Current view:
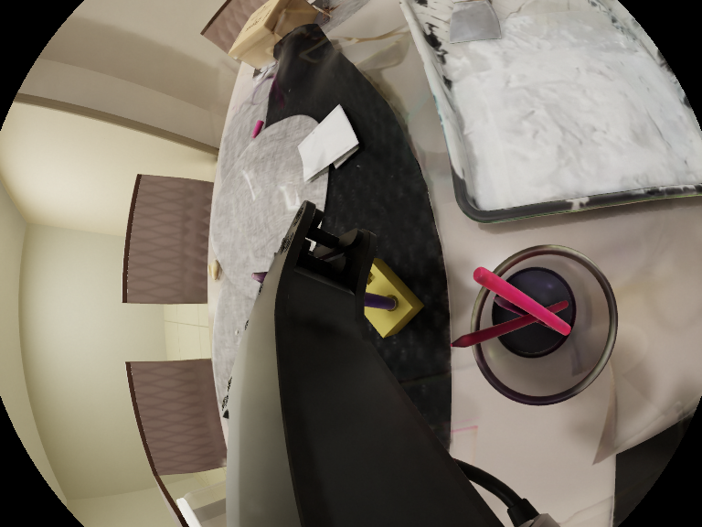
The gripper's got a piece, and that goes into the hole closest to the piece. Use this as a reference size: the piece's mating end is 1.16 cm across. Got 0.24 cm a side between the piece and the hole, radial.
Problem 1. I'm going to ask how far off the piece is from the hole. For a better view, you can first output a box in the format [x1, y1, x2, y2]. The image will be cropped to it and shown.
[350, 250, 450, 350]
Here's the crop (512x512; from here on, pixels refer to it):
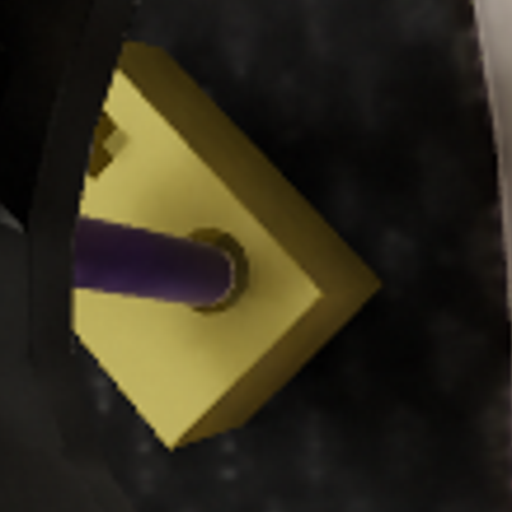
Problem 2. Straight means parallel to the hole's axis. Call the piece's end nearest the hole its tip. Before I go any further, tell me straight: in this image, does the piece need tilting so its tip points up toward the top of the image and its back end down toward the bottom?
Yes
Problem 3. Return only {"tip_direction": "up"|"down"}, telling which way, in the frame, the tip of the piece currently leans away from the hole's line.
{"tip_direction": "down"}
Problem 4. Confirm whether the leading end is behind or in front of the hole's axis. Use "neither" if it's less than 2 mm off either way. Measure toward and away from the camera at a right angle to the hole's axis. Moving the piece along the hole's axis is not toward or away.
in front
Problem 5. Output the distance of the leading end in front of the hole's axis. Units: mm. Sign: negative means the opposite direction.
2.7
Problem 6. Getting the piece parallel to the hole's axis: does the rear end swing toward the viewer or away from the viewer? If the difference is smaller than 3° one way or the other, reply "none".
none
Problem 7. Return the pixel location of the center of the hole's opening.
[209, 271]
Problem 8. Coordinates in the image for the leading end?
[213, 276]
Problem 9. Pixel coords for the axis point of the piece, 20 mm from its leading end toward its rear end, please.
[154, 266]
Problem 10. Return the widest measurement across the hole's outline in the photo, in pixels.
87
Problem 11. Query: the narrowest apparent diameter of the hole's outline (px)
78
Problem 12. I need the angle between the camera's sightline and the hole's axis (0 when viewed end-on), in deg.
27.0
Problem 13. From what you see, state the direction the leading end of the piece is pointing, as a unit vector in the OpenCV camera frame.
[0.62, 0.21, 0.76]
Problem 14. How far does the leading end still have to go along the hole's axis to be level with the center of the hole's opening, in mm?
3.9 mm
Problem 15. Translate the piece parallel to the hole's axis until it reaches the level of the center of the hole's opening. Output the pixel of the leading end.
[222, 275]
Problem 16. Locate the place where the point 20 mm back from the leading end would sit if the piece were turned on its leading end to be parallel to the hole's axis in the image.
[159, 281]
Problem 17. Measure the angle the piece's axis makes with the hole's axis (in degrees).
7.8
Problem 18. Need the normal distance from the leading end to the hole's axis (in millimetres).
2.9
